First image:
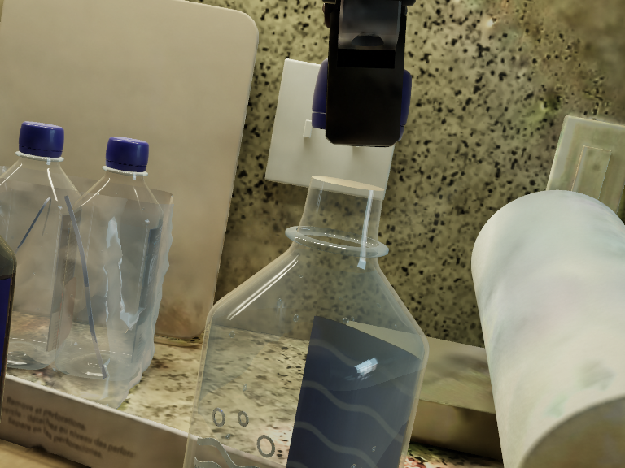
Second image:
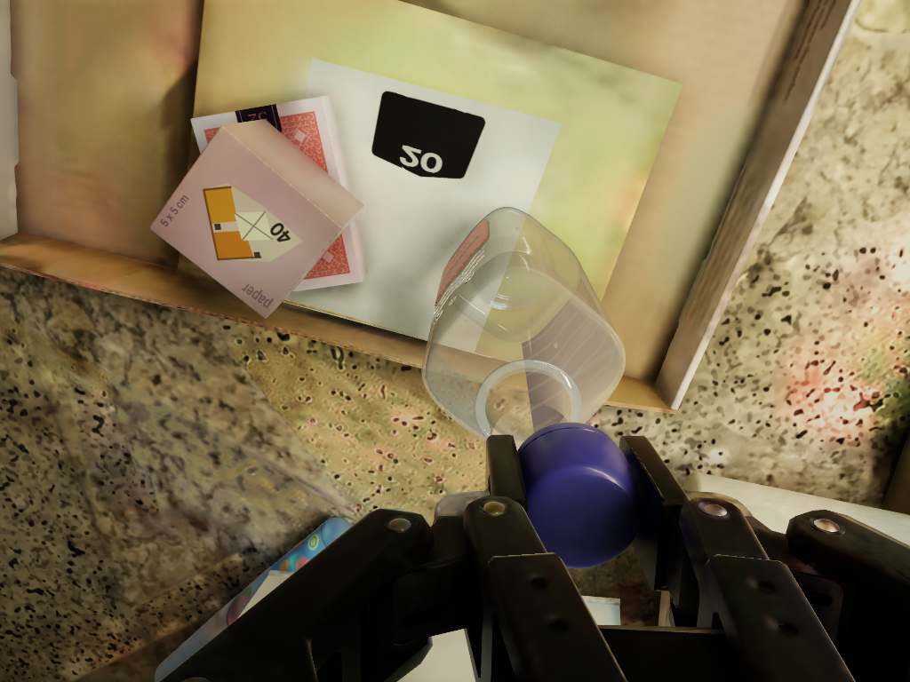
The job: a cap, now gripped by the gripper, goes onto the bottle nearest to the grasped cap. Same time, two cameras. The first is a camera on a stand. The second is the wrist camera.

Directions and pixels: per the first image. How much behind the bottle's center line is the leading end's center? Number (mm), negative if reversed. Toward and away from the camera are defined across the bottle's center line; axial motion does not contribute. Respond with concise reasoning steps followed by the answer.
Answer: The first image: leading end at [355, 134], bottle at [347, 182]
The second image: leading end at [566, 469], bottle at [532, 440]
Let g be the gap along the axis, d the offset away from the first image's camera, and s the offset to the right in the first image
s ≈ -0.4 mm
In the first image it looks 15.7 mm out along the axis: 1.0 g + 0.09 d = 15.7
In the second image it looks 7.8 mm across the axis (right is positive): 0.98 d - 0.18 s = 7.8
Solving: g = 15.0 mm, d = 7.9 mm
Answer: 7.9
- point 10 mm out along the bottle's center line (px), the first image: [353, 151]
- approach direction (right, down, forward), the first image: [-0.18, 0.97, 0.17]
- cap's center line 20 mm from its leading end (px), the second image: [579, 517]
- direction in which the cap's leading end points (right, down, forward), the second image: [0.02, -0.35, 0.94]
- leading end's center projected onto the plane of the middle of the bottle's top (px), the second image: [560, 439]
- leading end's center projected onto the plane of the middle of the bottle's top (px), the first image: [347, 180]
